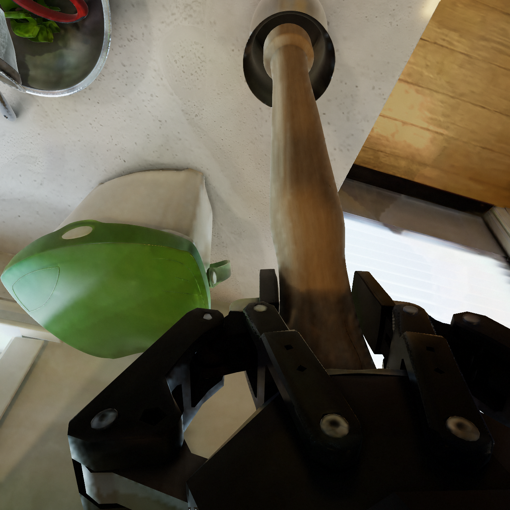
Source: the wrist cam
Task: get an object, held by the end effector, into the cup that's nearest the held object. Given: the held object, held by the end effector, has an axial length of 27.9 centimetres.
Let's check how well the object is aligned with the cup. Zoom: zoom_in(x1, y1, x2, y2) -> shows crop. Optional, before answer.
zoom_in(180, 0, 380, 200)
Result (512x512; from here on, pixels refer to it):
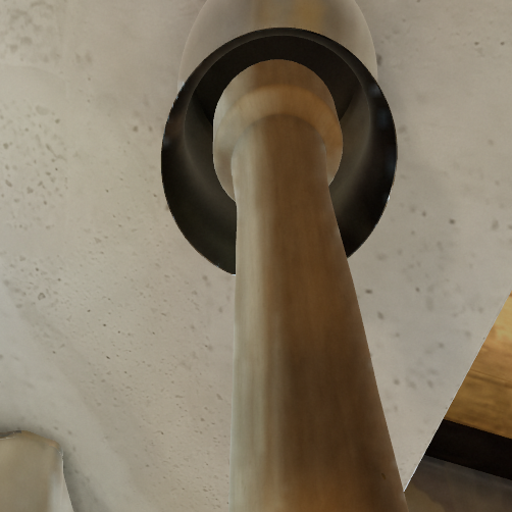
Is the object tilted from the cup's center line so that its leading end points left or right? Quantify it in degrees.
4 degrees left
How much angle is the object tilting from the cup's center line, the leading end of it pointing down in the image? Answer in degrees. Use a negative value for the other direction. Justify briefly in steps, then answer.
Leading end at [273, 124]
50 mm back along its center line: [282, 208]
If it were straight, that would be at [273, 171]
The difference has a component of 37.9 px down in the image
At about 3.75 px/mm, that's 37.9 / 3.75 = 10.1 mm
Its back end leans asin(10.1 / 50) = 12° that way, so its leading end points up in the image
Answer: -12
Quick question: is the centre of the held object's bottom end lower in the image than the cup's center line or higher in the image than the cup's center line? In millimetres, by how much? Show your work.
Leading end at [273, 124], cup at [278, 165]
Gap along the axis ≈ 10.2 mm
Pushed straight in, it lands at [273, 116]
Its miss has a component of 49.7 px up in the image
Scale that way ≈ 3.31 px/mm
Offset = 49.7 / 3.31 = 15.0 mm
Answer: 15.0 mm higher
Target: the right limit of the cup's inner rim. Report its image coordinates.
[394, 168]
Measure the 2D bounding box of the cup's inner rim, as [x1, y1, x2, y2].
[164, 30, 393, 278]
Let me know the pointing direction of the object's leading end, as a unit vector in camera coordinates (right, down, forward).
[0.00, -0.82, 0.57]
